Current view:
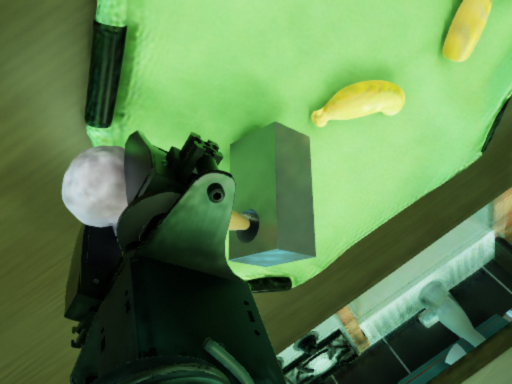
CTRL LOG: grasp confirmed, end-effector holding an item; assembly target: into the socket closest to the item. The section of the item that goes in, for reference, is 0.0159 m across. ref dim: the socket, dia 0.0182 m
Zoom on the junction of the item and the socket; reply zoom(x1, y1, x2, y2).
zoom(200, 190, 300, 290)
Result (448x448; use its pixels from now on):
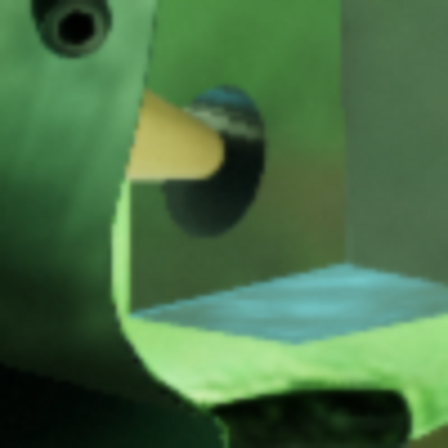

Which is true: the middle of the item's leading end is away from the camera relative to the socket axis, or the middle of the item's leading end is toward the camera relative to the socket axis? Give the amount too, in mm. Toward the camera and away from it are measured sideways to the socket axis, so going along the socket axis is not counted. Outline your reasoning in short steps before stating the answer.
Leading end at (217, 156), socket at (212, 161)
Gap along the axis ≈ 2.5 mm
Pushed straight in, it lands at (233, 160)
Its miss has a component of 20.0 px toward the camera
Scale that way ≈ 5.54 px/mm
Offset = 20.0 / 5.54 = 3.6 mm
=> toward, 3.6 mm

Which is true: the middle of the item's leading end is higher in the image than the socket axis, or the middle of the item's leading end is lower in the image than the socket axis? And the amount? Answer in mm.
higher, 0.7 mm

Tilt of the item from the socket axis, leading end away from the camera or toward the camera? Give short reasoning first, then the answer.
Leading end at (217, 156)
10 mm back along its center line: (147, 137)
If it were straight, that would be at (150, 140)
The difference has a component of 4.2 px away from the camera
At about 5.5 px/mm, that's 4.2 / 5.5 = 0.8 mm
Its rear end leans asin(0.8 / 10) = 5° that way, so its leading end points toward the camera
=> toward
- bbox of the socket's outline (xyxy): [162, 85, 265, 239]
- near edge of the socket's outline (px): (262, 173)
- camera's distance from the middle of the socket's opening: 23.8 cm
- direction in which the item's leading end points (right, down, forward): [0.78, 0.25, 0.58]
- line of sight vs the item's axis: 54 deg
